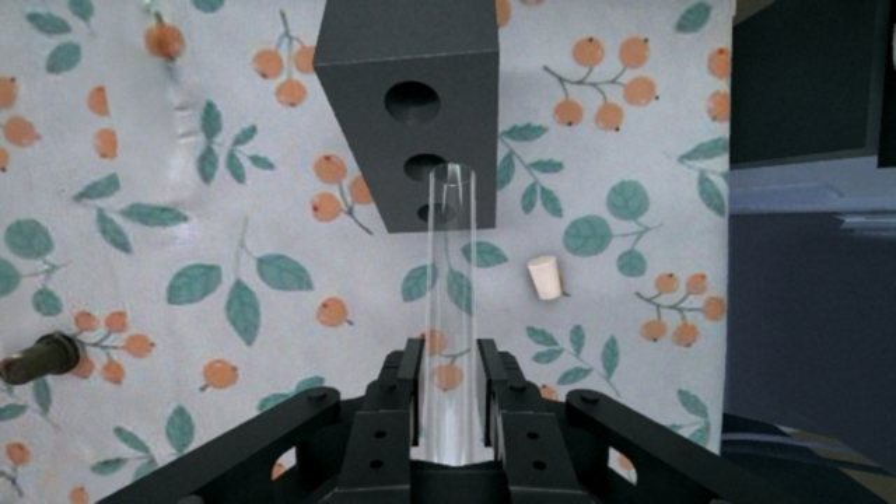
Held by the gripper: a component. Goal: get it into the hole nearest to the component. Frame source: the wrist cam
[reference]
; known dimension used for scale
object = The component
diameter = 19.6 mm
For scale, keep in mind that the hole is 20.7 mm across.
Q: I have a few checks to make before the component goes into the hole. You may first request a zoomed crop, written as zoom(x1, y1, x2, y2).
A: zoom(330, 60, 600, 330)
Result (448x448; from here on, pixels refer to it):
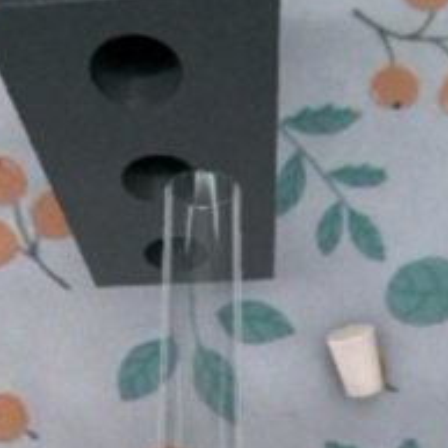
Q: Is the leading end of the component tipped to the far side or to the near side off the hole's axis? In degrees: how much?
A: Near side, 9°
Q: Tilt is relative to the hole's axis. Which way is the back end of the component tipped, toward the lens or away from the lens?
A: Away from the lens
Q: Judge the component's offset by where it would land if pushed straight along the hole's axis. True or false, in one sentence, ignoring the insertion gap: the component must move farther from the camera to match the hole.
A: True, it must move farther from the camera.
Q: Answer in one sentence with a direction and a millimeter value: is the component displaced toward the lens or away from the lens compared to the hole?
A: It is displaced 2 mm toward the lens.
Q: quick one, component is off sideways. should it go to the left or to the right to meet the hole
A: to the left
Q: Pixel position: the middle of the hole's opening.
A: (159,180)
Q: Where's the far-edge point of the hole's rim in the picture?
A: (160,203)
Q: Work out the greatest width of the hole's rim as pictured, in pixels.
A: 77 px
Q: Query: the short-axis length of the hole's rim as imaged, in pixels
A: 49 px
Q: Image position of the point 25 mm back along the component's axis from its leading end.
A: (201,277)
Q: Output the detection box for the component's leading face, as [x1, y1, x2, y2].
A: [165, 170, 239, 206]
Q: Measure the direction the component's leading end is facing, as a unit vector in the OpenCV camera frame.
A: [0.01, -0.95, 0.31]
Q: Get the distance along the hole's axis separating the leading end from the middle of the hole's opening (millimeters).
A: 4 mm
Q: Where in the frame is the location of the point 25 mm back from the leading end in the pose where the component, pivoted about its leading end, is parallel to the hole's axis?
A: (202,270)
